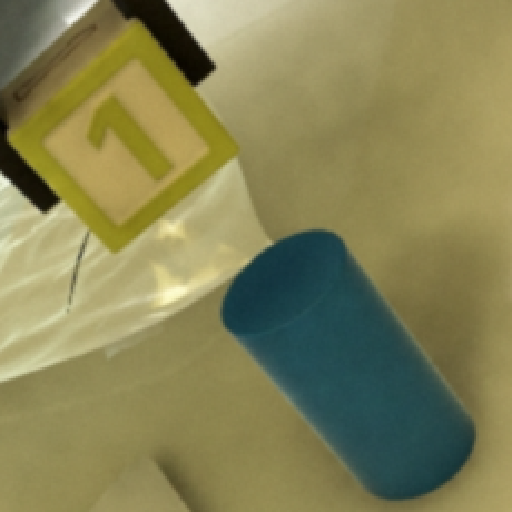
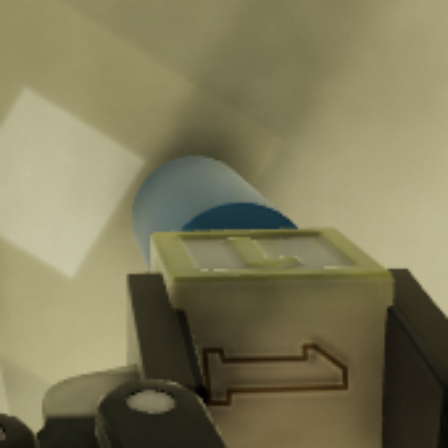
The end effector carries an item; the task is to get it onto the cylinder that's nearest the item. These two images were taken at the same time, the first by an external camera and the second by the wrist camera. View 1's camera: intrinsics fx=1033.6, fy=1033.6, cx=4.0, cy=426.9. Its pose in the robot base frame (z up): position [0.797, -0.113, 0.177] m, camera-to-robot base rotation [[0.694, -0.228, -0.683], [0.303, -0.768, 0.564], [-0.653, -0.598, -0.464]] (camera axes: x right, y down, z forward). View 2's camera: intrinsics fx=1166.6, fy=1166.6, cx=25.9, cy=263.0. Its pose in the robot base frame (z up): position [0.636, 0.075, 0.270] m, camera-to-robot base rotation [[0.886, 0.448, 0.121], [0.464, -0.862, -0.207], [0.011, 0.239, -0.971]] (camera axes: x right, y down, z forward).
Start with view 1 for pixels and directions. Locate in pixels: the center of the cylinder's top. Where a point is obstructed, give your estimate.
(279, 280)

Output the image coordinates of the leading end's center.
(160, 178)

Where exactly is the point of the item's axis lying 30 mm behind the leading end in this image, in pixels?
(60, 60)

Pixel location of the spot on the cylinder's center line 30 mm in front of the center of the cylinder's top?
(196, 176)

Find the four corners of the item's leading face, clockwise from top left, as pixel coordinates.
(91, 201), (203, 104), (243, 151), (115, 258)

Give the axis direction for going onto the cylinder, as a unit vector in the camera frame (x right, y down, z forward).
[0.65, 0.60, 0.46]

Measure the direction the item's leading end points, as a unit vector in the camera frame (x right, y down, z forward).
[0.67, 0.60, 0.44]

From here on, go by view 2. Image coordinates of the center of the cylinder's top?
(238, 278)

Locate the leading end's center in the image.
(244, 322)

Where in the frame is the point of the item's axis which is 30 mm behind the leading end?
(284, 381)

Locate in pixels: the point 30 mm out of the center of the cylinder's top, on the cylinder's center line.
(273, 325)

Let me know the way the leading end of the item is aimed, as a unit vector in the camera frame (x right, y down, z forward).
[0.01, -0.21, 0.98]

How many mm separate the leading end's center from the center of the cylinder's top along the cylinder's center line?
33.6 mm

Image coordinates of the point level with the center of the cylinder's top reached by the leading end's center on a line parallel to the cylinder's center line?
(209, 270)

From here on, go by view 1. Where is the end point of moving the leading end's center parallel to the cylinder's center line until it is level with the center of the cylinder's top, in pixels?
(255, 293)

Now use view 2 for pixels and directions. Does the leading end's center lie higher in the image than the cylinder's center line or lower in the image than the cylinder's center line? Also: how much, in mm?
higher, 1.6 mm

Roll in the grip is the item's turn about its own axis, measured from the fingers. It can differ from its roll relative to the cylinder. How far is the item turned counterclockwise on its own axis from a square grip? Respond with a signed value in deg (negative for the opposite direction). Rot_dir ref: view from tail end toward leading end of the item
1

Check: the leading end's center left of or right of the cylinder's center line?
left

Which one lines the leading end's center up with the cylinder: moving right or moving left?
right
